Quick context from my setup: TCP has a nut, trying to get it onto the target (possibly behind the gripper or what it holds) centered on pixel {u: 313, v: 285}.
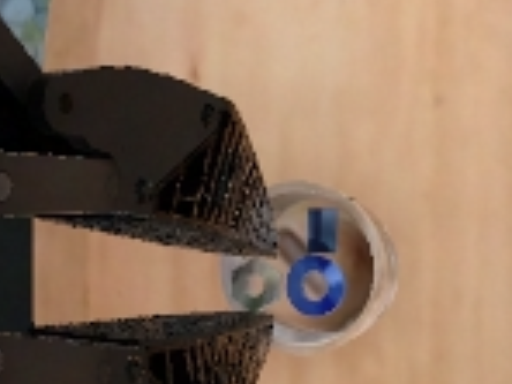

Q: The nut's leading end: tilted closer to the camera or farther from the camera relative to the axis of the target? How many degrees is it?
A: Can't tell exactly from this view: probably between 21° closer and 24° farther. A closer look or another angle would help.
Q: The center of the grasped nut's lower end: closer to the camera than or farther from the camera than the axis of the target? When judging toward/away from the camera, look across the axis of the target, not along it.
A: Farther
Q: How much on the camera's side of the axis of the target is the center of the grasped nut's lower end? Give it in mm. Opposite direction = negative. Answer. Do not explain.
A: -9
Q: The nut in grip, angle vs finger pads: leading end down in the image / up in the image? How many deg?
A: Hard to tell from this view: somewhere between 27° up and 12° down. A closer look or another angle would help.
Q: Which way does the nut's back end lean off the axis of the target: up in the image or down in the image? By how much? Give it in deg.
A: Hard to tell from this view: somewhere between 25° up and 17° down. A closer look or another angle would help.
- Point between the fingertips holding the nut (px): x=258, y=285
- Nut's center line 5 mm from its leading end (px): x=253, y=285
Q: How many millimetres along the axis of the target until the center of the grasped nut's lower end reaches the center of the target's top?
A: Unclear from this far: probably 7 to 30 mm. A closer look would help.
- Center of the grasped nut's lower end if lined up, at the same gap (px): x=293, y=285
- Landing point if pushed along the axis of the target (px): x=283, y=286
